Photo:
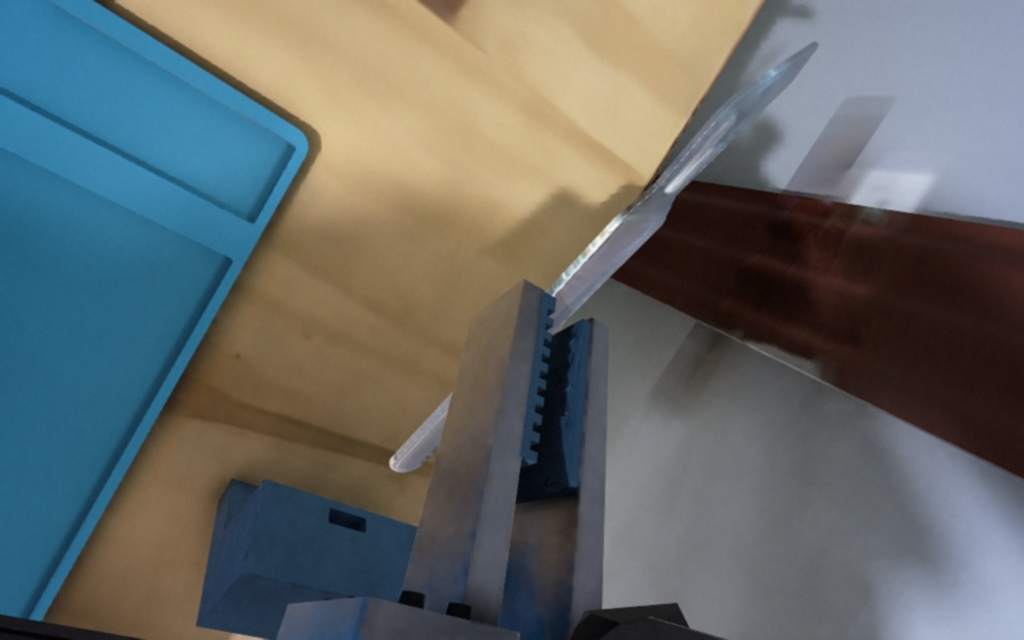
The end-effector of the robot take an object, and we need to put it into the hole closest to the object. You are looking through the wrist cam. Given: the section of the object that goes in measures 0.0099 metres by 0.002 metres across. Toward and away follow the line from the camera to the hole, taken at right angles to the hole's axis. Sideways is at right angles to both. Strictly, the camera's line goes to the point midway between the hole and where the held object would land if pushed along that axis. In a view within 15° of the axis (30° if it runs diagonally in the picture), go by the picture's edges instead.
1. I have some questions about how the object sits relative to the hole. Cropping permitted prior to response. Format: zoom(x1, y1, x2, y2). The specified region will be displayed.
zoom(270, 340, 480, 550)
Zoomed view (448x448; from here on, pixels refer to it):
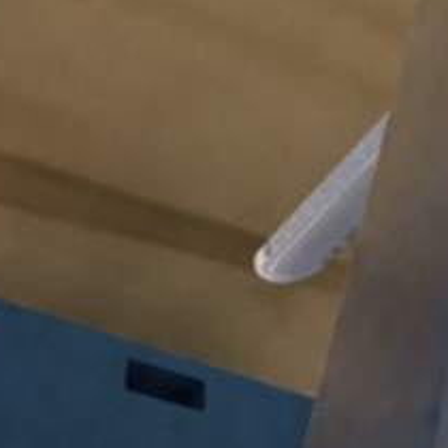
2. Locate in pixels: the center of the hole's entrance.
(166, 385)
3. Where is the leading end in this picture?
(271, 276)
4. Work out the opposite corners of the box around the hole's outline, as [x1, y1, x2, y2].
[124, 357, 206, 412]
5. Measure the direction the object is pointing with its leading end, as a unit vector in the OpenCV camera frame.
[-0.60, 0.64, 0.48]
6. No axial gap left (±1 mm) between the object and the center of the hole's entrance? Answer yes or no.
no
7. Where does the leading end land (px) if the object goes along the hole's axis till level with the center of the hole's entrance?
(179, 375)
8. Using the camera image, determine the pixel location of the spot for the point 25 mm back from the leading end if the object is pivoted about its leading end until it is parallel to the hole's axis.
(369, 172)
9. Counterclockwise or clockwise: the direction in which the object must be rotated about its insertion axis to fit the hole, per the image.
clockwise
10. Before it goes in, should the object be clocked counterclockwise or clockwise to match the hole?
clockwise
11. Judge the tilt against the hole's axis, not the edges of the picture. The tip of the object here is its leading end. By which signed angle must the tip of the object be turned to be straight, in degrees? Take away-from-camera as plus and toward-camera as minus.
-6°
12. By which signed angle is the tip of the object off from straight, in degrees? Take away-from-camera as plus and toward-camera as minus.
+6°
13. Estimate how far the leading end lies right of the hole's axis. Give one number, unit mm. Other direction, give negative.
0.5
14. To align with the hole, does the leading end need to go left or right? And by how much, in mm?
left, 0.5 mm
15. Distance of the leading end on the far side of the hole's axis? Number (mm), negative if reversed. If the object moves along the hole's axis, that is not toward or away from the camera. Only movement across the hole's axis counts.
3.0
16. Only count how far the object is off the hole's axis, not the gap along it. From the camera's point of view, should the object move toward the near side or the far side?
Toward the near side.
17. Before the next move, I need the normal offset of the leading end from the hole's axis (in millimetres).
3.1 mm
